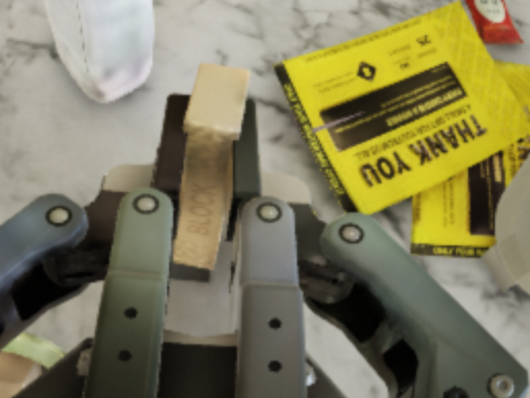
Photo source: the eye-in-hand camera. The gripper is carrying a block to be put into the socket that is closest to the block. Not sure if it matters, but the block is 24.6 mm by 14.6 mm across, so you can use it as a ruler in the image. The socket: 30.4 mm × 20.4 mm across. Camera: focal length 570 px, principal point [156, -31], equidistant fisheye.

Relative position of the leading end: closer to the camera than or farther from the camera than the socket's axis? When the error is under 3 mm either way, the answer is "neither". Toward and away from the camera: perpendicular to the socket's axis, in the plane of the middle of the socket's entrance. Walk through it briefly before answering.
Leading end at [199, 238], socket at [190, 245]
Gap along the axis ≈ 17.4 mm
Pushed straight in, it lands at [196, 255]
Its miss has a component of 9.7 px closer to the camera
Scale that way ≈ 2.29 px/mm
Offset = 9.7 / 2.29 = 4.2 mm
Final answer: Closer
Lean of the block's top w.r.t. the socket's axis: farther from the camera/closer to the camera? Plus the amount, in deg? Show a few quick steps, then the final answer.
If it were straight, the block would be seen about 24° from end-on
It's seen about 31° from end-on
Its top leans 31 - 24 = 7° farther from the camera, so its leading end points closer to the camera
Final answer: Farther, 7°
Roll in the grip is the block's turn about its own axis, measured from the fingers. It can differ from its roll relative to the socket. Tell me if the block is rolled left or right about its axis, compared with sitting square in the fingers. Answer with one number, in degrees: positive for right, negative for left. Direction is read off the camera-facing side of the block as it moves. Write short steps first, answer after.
Across its leading end, its midline runs from [179, 234] to [219, 242]
Square in the fingers, that would run from [179, 237] to [219, 240]
So it's rolled about 8° left
Final answer: -8
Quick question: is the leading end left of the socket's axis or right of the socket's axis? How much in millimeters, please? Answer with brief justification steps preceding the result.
Leading end at [199, 238], socket at [190, 245]
Gap along the axis ≈ 17.4 mm
Pushed straight in, it lands at [196, 255]
Its miss has a component of 8.0 px right
Scale that way ≈ 2.57 px/mm
Offset = 8.0 / 2.57 = 3.1 mm
Final answer: Right, 3.1 mm
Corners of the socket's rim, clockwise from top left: [168, 209], [218, 213], [213, 282], [159, 278]
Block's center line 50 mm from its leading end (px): [211, 154]
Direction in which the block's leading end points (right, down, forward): [-0.02, 0.84, 0.54]
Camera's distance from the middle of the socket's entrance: 23.1 cm
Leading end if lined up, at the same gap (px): [192, 227]
